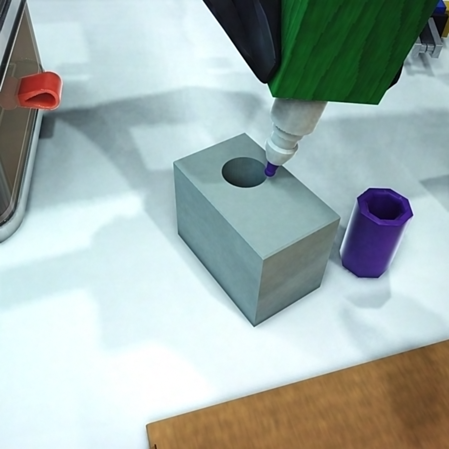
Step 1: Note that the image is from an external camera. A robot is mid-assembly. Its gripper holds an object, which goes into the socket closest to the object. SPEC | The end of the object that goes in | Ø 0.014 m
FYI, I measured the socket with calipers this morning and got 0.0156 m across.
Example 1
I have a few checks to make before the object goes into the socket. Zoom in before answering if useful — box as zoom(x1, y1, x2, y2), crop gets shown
zoom(180, 50, 400, 270)
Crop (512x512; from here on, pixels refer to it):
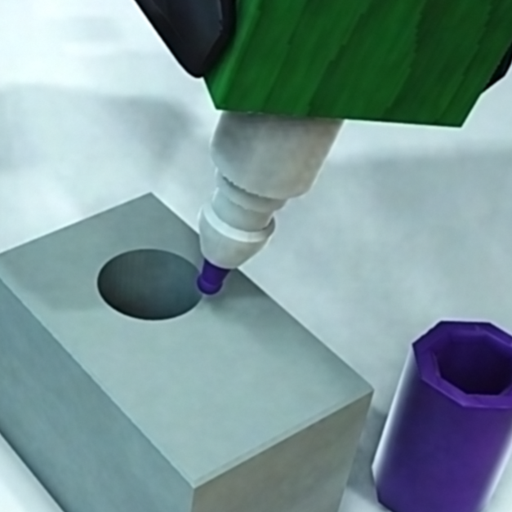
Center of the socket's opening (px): (150, 283)
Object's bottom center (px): (206, 290)
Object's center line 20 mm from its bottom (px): (253, 182)
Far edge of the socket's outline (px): (155, 249)
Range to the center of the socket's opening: 16.4 cm
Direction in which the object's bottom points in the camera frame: [-0.23, 0.61, 0.76]
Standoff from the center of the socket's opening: 3 mm
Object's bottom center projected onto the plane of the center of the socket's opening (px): (204, 307)
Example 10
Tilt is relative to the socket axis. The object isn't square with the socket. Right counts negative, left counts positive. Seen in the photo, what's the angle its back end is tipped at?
-12°
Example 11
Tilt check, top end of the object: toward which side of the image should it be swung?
Left
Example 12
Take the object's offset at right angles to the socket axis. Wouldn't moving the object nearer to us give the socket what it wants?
No
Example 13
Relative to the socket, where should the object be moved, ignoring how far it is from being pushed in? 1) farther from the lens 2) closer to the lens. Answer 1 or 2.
1
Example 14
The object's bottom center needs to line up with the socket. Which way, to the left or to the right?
Left
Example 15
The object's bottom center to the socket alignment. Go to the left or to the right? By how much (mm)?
8 mm left
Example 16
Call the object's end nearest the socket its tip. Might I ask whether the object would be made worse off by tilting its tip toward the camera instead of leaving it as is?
No
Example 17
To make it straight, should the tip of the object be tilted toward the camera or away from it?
The tip should be tilted 2° toward the camera.
